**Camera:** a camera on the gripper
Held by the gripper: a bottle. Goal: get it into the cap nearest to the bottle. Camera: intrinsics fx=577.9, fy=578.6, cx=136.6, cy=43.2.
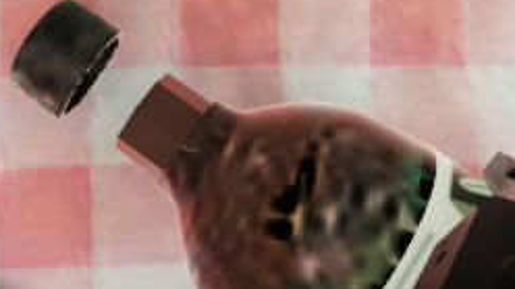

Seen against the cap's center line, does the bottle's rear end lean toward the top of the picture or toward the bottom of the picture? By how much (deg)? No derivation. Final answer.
down, 1 degree
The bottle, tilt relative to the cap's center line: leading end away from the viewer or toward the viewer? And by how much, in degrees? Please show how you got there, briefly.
Leading end at (141, 109)
50 mm back along its center line: (309, 231)
If it were straight, that would be at (305, 225)
The difference has a component of 7.5 px toward the viewer
At about 1.33 px/mm, that's 7.5 / 1.33 = 5.6 mm
Its rear end leans asin(5.6 / 50) = 6° that way, so its leading end points away from the viewer
So: away, 6 degrees
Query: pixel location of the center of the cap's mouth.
(92, 75)
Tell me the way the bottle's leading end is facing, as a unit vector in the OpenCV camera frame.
[-0.80, -0.56, 0.21]
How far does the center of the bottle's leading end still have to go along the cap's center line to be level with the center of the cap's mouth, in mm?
15.8 mm
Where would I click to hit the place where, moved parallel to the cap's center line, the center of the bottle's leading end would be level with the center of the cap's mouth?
(91, 74)
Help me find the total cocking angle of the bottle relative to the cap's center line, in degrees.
7 degrees
